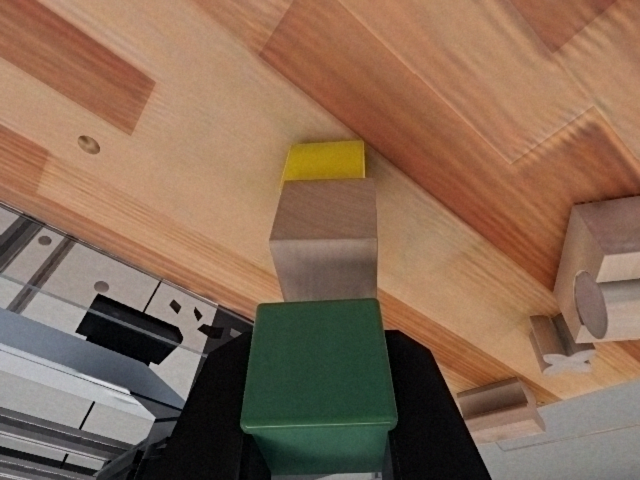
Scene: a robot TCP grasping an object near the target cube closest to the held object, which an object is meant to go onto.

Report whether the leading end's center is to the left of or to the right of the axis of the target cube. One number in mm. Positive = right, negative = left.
-0.1

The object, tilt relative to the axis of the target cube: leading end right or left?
Left

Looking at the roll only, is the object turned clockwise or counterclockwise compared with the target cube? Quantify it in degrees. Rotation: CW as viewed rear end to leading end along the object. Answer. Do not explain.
Clockwise, 1.7°

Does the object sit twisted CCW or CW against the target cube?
It sits twisted 1.7° CW.

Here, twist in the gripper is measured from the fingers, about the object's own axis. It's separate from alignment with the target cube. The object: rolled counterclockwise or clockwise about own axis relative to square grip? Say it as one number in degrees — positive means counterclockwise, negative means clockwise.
-0.1

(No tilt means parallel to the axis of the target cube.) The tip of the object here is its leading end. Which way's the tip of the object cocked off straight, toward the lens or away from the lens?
Away

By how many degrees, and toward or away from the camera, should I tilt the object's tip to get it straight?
1.8 degrees, toward the camera.

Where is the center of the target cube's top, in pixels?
[326, 276]

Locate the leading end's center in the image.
[321, 333]

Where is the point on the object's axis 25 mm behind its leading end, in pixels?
[322, 436]

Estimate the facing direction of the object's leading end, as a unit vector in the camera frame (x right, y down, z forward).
[-0.01, -0.68, 0.73]

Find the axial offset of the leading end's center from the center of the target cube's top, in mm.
19.0 mm

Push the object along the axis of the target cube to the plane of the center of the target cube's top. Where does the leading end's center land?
[326, 277]

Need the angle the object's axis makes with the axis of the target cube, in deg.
5.4°
